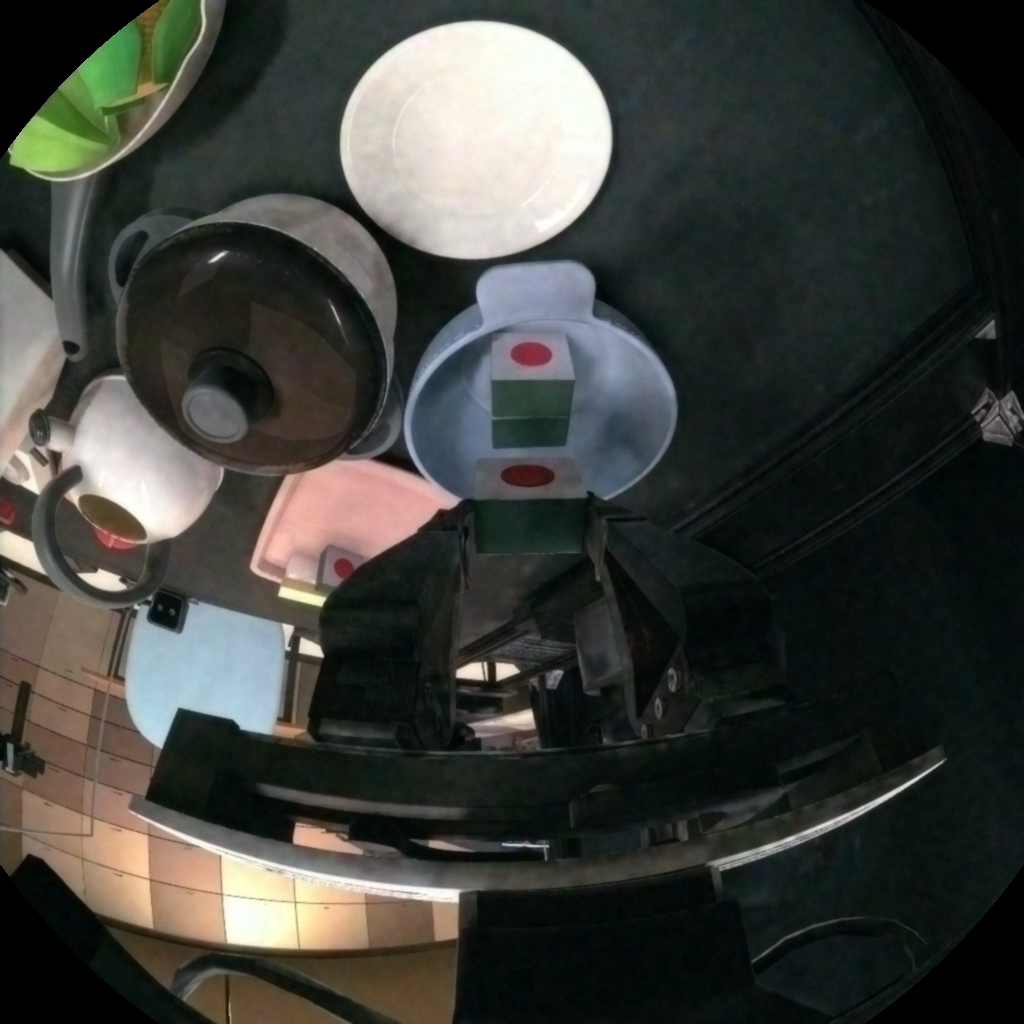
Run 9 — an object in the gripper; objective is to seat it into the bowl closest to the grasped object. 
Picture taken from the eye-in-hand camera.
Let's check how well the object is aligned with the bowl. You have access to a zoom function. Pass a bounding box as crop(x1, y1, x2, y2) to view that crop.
crop(240, 140, 800, 700)
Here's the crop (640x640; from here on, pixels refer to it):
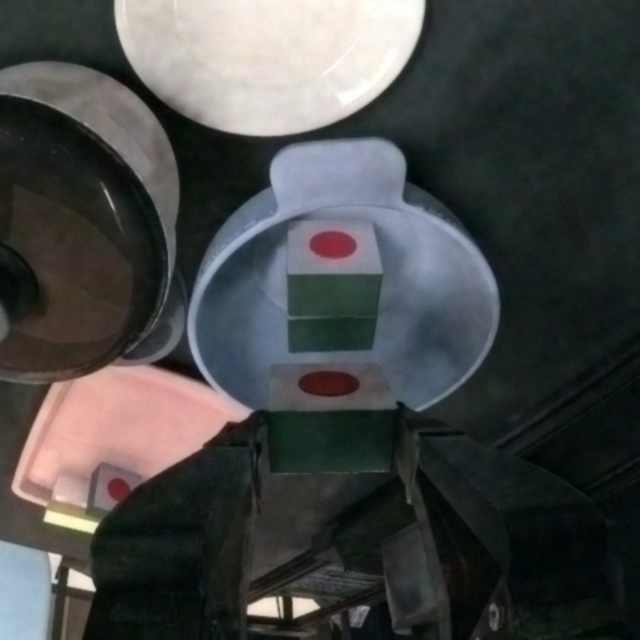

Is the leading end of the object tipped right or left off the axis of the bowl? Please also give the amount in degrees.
left, 2°

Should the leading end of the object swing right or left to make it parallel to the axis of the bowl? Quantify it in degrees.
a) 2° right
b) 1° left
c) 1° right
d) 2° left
a

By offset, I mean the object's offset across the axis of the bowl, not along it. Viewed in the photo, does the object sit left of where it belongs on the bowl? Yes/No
Yes

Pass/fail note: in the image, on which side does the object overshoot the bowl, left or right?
Left

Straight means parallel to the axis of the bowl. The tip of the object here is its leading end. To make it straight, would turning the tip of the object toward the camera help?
Yes

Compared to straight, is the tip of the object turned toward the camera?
No

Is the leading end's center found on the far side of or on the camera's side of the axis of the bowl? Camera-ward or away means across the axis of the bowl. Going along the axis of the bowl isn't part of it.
camera's side
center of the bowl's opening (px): (348, 340)
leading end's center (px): (325, 390)
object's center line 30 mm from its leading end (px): (330, 432)
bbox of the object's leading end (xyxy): [271, 362, 378, 417]
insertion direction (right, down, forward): [-0.06, -0.82, 0.57]
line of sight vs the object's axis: 24°
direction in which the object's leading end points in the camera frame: [-0.03, -0.47, 0.88]
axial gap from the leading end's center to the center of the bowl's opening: 23.4 mm
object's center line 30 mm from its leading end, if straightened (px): (332, 466)
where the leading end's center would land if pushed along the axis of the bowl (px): (320, 341)
